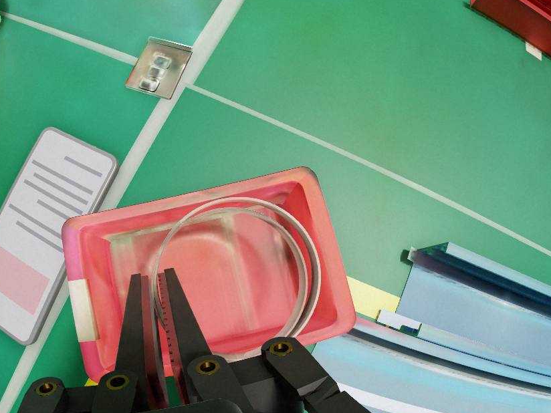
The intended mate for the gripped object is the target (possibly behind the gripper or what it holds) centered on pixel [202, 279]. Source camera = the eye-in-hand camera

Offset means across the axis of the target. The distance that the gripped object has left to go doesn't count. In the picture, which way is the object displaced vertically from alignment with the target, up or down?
Down
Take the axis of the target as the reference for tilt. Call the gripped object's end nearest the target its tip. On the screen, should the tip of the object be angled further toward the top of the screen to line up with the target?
No
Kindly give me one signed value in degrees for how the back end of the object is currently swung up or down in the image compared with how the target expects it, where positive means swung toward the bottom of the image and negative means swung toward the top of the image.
+6°
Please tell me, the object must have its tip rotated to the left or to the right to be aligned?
To the right.
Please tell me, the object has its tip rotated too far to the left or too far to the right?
Too far to the left.
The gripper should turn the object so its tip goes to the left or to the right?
So the tip goes to the right.
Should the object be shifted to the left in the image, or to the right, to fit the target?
It should be shifted to the left.
